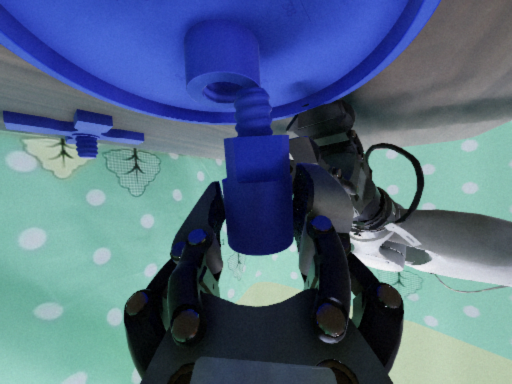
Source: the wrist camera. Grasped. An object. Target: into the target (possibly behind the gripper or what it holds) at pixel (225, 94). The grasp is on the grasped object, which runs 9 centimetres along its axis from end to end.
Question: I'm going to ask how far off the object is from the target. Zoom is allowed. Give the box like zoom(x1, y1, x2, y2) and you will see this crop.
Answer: zoom(100, 30, 330, 260)
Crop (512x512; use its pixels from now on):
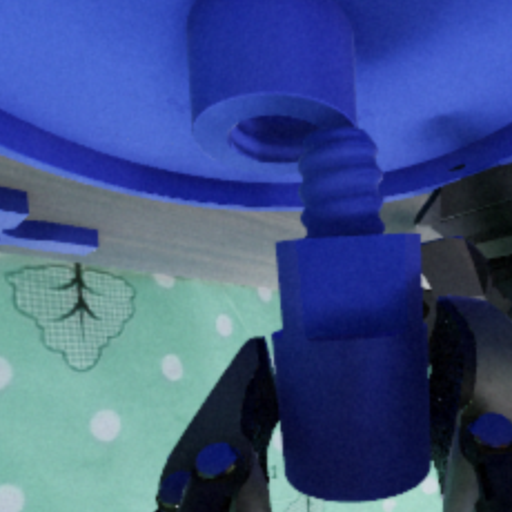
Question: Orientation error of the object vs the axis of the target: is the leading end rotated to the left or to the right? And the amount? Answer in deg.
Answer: 2° left
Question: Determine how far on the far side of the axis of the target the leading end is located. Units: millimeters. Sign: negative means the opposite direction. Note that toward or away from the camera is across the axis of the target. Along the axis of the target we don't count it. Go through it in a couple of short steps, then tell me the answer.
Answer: Leading end at [337, 137], target at [278, 142]
Gap along the axis ≈ 2.1 mm
Pushed straight in, it lands at [336, 128]
Its miss has a component of 13.2 px nearer to the camera
Scale that way ≈ 1.9 px/mm
Offset = 13.2 / 1.9 = 6.9 mm
Answer: -6.9
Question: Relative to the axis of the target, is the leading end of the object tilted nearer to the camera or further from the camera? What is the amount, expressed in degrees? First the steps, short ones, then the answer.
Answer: If it were straight, the object would be seen about 64° from end-on
It's seen about 74° from end-on
Its back end leans 74 - 64 = 10° further from the camera, so its leading end points nearer to the camera
Answer: 10° nearer
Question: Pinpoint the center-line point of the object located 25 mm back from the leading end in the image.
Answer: [343, 237]
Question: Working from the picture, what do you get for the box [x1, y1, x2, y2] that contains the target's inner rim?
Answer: [229, 116, 326, 163]
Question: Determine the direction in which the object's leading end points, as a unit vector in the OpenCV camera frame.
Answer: [-0.06, -0.98, -0.20]
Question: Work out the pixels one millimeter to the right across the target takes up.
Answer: 3.7
